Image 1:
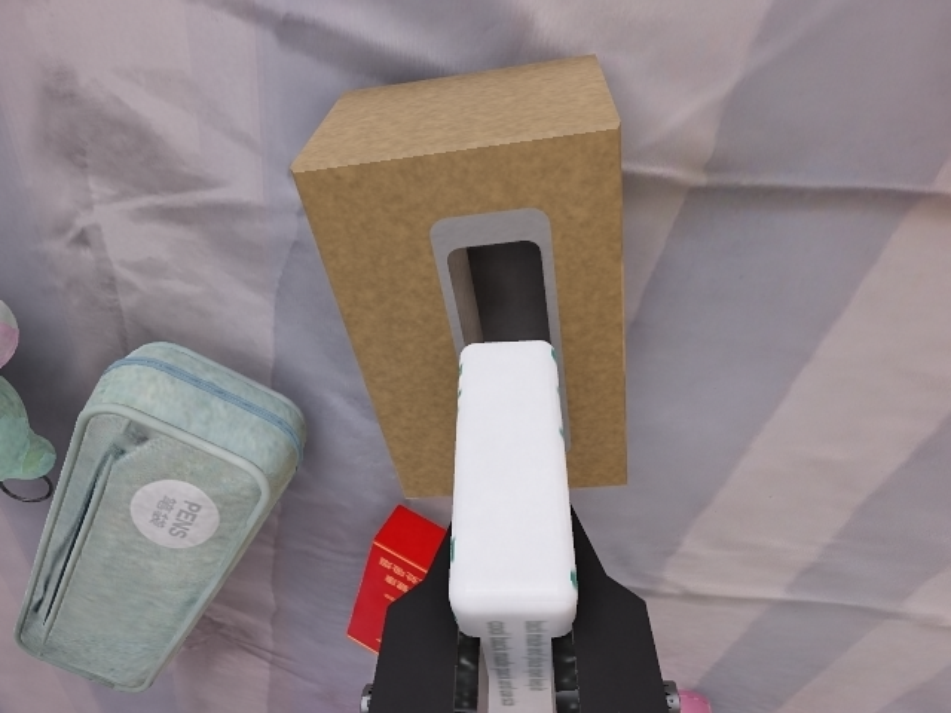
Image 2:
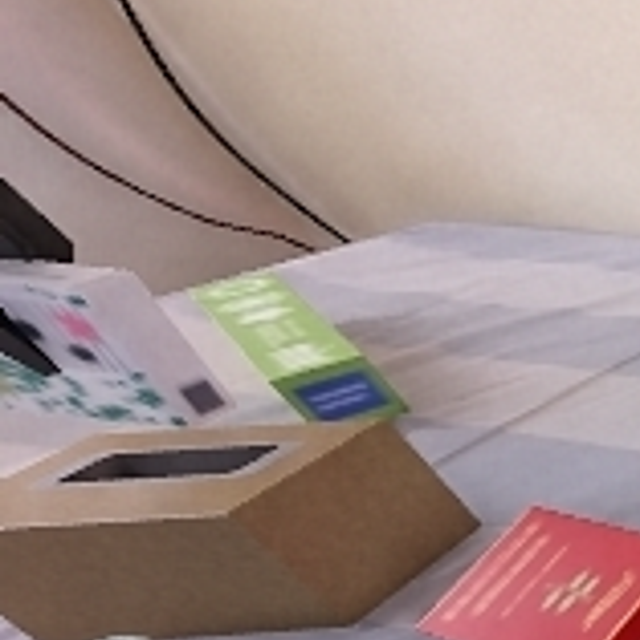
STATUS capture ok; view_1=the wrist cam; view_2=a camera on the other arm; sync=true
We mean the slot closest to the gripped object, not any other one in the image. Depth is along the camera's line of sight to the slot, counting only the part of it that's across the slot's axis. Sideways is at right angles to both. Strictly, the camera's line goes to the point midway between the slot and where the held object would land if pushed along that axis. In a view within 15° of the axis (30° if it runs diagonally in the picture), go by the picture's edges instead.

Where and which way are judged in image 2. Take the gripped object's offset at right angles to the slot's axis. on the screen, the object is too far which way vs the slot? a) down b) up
b

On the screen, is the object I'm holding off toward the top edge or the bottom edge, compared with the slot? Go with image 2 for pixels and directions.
top

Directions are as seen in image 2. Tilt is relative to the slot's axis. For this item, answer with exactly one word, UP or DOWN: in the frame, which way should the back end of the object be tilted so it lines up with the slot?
DOWN

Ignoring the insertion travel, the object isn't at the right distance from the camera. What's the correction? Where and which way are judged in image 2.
Move it farther from the camera.

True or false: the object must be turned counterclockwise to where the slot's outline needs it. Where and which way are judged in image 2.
True

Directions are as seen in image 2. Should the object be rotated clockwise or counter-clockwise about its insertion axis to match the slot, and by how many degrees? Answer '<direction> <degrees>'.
counter-clockwise 5

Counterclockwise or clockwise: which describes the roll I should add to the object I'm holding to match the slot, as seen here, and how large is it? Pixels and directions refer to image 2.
Counterclockwise, 5°.

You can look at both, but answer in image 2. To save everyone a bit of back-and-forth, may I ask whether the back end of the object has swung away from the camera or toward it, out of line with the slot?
Toward

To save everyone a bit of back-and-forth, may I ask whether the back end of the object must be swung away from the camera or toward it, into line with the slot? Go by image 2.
Away
